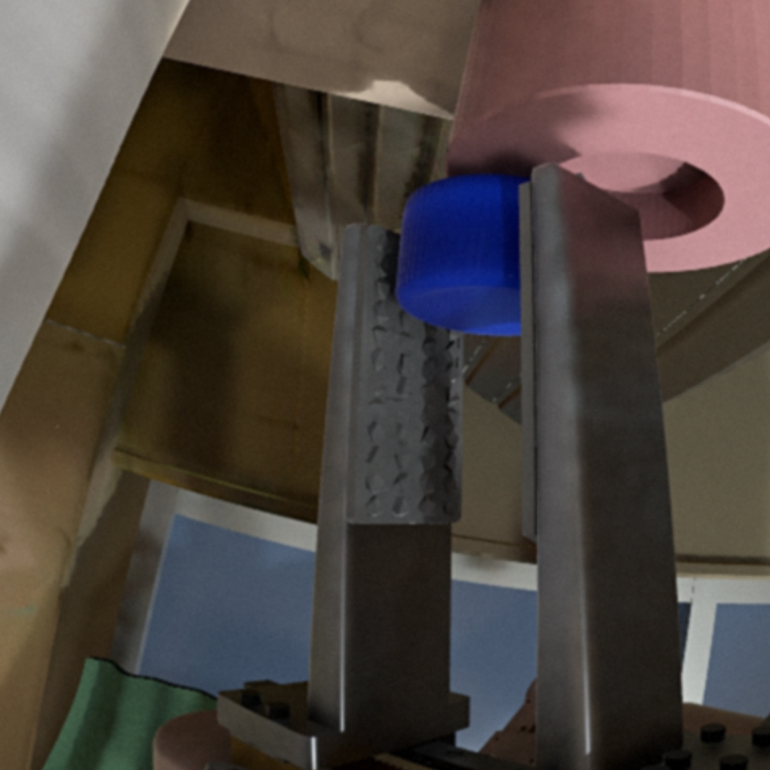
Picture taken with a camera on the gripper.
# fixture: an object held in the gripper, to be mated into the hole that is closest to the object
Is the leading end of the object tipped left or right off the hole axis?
Left

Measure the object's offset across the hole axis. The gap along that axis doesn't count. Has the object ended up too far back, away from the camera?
Yes

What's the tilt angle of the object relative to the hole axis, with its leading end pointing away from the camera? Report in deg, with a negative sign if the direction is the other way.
-1

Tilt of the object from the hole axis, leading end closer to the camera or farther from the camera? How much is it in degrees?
Closer, 1°
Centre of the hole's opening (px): (630, 200)
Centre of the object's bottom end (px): (496, 217)
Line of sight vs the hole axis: 62°
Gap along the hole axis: 5 mm
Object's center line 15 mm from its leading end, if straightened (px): (482, 299)
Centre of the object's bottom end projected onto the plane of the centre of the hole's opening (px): (501, 188)
